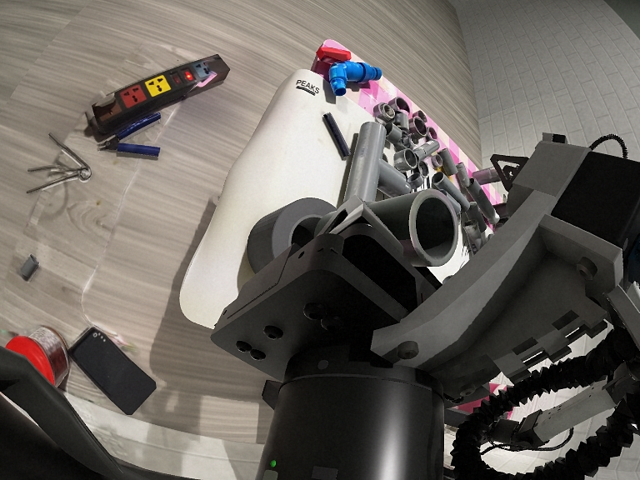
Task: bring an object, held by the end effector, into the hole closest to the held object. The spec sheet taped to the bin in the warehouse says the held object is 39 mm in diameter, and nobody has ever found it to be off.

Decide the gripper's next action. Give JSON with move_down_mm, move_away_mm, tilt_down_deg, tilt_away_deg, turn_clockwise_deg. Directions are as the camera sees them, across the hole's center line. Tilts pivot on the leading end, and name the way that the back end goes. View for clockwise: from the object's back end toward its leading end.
{"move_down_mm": 1.9, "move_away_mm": -2.9, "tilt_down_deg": -2, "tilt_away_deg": 7, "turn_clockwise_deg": 0}
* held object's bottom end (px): (338, 238)
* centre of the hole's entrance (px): (316, 244)
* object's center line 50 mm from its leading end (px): (383, 233)
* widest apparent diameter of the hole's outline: 56 px
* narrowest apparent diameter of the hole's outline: 48 px
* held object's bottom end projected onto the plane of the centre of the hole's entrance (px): (319, 241)
